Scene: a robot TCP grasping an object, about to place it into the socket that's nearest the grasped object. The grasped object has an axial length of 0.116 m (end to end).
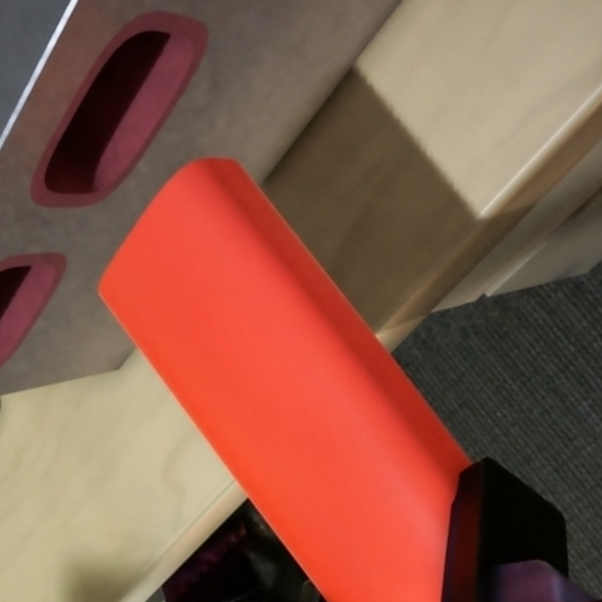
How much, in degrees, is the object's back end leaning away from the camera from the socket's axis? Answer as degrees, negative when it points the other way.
1
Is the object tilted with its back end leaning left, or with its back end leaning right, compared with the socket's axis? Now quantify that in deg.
right, 1°
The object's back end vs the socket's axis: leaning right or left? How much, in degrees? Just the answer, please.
right, 1°
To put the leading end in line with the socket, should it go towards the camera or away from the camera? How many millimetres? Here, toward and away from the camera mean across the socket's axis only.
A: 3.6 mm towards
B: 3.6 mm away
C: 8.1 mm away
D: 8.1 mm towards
D
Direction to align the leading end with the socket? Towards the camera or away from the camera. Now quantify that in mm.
towards, 8.1 mm
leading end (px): [166, 230]
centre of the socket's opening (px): [117, 118]
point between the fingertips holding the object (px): [428, 542]
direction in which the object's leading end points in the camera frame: [-0.61, -0.78, 0.14]
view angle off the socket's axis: 56°
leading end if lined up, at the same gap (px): [176, 198]
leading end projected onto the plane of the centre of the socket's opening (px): [110, 153]
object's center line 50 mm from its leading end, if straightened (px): [311, 429]
